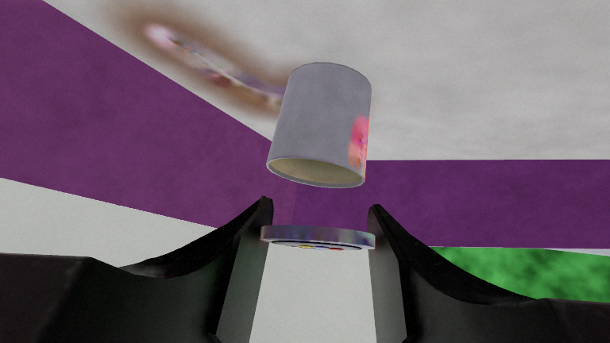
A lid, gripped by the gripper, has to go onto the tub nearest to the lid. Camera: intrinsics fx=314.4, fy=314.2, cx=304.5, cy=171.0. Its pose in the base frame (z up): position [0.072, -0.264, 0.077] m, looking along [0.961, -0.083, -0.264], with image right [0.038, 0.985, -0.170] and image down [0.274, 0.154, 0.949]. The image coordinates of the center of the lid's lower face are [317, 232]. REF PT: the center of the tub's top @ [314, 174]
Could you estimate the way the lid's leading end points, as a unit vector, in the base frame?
[0.01, -0.10, -1.00]
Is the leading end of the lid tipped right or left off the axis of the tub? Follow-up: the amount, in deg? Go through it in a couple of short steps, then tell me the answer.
Leading end at [317, 232]
10 mm back along its center line: [315, 257]
If it were straight, that would be at [313, 256]
The difference has a component of 2.4 px right
At about 2.43 px/mm, that's 2.4 / 2.43 = 1.0 mm
Its tail end leans asin(1.0 / 10) = 6° that way, so its leading end points left
So: Left, 6°
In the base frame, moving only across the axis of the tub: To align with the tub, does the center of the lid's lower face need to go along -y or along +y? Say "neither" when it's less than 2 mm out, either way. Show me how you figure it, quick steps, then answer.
Move right ≈ -5.1 mm, along [0.03, 1.00, 0.00]
Move farther from the camera ≈ 0.0 mm, along [1.00, -0.03, 0.00]
y: -5.1 × 1.0 + 0.0 × -0.03 = -5.1 mm
So: -y
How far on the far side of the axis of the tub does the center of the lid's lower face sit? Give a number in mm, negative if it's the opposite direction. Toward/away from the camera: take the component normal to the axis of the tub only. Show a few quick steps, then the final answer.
Leading end at [317, 232], tub at [314, 174]
Gap along the axis ≈ 24.8 mm
Pushed straight on, it lands at [326, 176]
Its miss has a component of 0.0 px closer to the camera
Scale that way ≈ 0.59 px/mm
Offset = 0.0 / 0.59 = 0.0 mm
So: 0.0
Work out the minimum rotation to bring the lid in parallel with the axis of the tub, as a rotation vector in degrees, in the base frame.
[6, 0, 0]
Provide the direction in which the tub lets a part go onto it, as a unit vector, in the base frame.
[0.00, 0.00, -1.00]
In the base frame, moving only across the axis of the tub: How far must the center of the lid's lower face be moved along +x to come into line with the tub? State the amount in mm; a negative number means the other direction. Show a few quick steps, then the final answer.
Move right ≈ -5.1 mm, along [0.03, 1.00, 0.00]
Move farther from the camera ≈ 0.0 mm, along [1.00, -0.03, 0.00]
x: -5.1 × 0.03 + 0.0 × 1.0 = -0.2 mm
So: -0.2
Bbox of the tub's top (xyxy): [283, 164, 346, 183]
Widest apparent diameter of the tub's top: 63 px
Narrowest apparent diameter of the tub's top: 16 px
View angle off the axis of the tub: 75°
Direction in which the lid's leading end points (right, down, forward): [0.07, -0.96, 0.28]
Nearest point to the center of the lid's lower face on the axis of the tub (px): [305, 230]
